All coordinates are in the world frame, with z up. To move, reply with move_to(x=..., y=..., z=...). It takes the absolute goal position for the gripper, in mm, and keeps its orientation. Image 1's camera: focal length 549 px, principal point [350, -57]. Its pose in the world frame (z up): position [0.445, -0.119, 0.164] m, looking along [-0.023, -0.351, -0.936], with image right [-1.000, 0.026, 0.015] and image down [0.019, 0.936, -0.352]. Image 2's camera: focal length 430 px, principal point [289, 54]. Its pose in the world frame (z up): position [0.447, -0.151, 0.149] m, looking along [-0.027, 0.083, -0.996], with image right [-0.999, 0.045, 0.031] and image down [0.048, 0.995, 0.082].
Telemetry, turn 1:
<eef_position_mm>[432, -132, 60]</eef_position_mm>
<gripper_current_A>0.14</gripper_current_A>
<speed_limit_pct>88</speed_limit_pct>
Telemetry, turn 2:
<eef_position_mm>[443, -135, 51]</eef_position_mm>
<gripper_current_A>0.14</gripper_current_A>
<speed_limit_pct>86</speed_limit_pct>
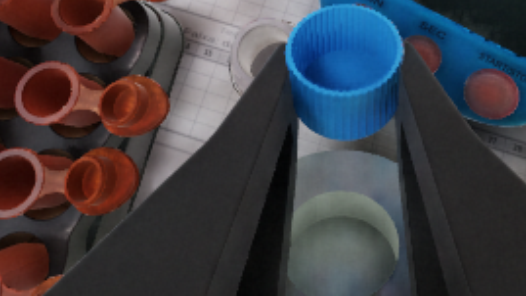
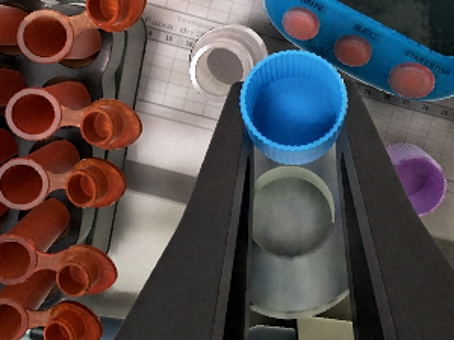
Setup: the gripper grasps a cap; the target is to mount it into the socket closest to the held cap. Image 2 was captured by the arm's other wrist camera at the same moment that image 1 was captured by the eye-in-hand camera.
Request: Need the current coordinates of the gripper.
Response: [443, -135, 51]
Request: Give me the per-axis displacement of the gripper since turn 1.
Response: [11, -3, -9]
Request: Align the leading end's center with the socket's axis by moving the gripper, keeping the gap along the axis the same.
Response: move_to(x=445, y=-127, z=58)
